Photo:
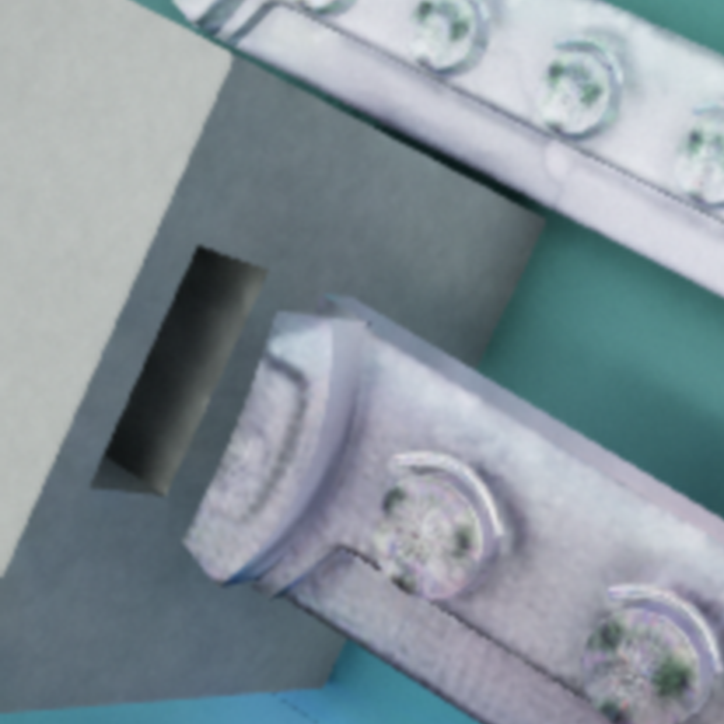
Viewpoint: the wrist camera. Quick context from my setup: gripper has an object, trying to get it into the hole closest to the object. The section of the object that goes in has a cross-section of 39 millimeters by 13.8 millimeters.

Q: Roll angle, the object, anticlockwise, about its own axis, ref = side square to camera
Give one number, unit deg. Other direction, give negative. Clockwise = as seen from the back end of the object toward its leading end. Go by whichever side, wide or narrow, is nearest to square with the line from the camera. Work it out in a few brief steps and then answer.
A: Across its leading end, its midline runs from (211, 552) to (319, 294)
Square to the camera, that would run from (175, 550) to (350, 307)
So it's rolled about 22° anticlockwise
Answer: 22

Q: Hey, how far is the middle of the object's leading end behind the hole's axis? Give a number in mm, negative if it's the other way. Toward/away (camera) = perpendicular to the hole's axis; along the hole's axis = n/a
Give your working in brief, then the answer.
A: Leading end at (264, 426), hole at (181, 376)
Gap along the axis ≈ 33.3 mm
Pushed straight in, it lands at (90, 319)
Its miss has a component of 106.6 px toward the viewer
Scale that way ≈ 5.48 px/mm
Offset = 106.6 / 5.48 = 19.5 mm
Answer: -19.5

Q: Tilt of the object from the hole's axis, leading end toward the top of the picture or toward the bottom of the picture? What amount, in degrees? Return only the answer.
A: 0°

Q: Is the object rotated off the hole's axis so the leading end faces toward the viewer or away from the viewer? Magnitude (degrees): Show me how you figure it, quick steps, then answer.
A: Leading end at (264, 426)
50 mm back along its center line: (576, 620)
If it were straight, that would be at (559, 608)
The difference has a component of 24.0 px away from the viewer
At about 3.53 px/mm, that's 24.0 / 3.53 = 6.8 mm
Its back end leans asin(6.8 / 50) = 8° that way, so its leading end points toward the viewer
Answer: 8° toward

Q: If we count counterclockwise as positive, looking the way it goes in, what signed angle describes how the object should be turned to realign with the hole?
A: -7°

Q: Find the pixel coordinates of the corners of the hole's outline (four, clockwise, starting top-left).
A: (197, 245), (269, 269), (165, 496), (88, 487)

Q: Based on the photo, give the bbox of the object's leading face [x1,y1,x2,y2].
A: [186, 295, 350, 550]

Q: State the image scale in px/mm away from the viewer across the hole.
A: 5.0
